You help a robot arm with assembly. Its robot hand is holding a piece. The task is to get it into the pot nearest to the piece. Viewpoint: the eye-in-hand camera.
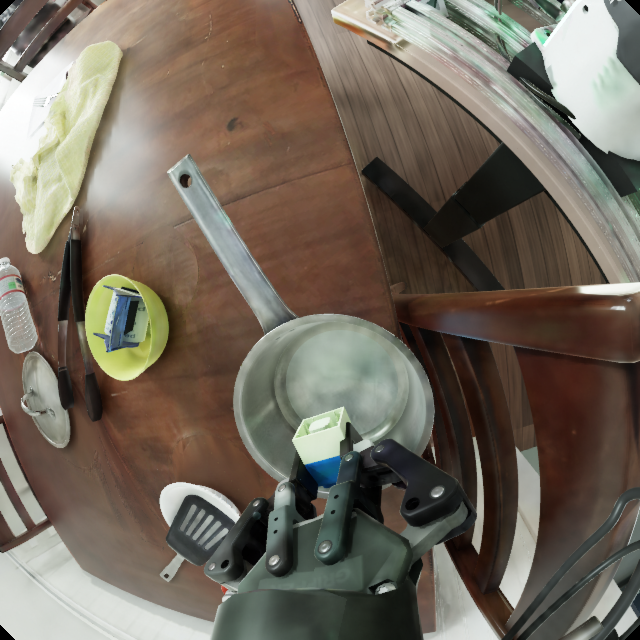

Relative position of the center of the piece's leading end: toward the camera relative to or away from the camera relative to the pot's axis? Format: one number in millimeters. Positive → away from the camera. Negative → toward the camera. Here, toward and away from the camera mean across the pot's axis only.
+8
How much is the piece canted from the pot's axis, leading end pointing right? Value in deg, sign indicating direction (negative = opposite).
-1
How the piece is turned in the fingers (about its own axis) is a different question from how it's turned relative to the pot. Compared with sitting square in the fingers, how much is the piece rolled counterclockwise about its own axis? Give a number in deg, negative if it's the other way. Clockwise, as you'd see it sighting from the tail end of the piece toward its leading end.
-11
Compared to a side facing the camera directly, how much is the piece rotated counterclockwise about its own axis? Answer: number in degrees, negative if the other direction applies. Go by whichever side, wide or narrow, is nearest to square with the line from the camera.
+35
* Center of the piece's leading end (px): [333, 436]
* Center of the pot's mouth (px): [329, 418]
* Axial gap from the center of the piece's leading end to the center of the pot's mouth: 10 mm
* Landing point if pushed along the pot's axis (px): [335, 430]
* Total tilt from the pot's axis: 1°
